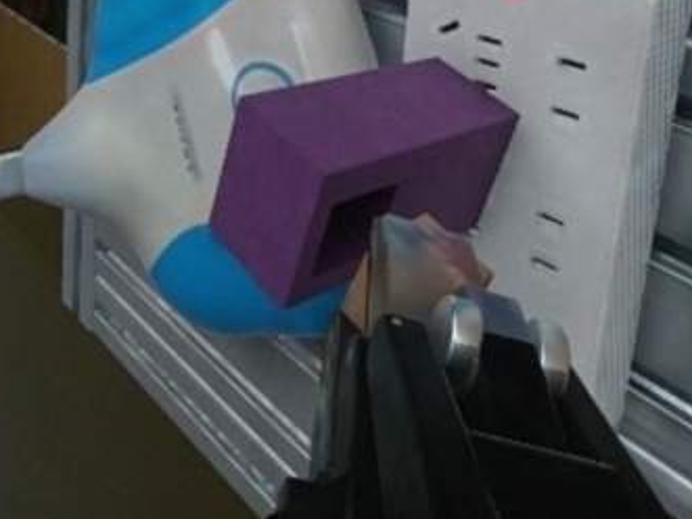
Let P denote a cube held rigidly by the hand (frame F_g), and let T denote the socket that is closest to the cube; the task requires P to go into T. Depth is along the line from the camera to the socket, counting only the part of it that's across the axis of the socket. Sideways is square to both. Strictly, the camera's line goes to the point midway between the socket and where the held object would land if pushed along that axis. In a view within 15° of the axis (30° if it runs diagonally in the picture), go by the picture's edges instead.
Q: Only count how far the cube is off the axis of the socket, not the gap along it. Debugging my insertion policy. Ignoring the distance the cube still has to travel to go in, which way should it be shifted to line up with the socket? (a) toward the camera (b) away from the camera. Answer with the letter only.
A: b
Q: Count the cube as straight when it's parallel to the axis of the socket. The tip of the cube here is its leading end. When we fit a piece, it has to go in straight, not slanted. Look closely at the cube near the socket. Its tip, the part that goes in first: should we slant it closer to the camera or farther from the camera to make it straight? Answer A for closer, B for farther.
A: B
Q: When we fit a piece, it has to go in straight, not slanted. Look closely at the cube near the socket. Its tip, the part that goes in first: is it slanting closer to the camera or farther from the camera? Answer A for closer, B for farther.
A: A
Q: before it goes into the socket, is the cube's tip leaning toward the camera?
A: yes
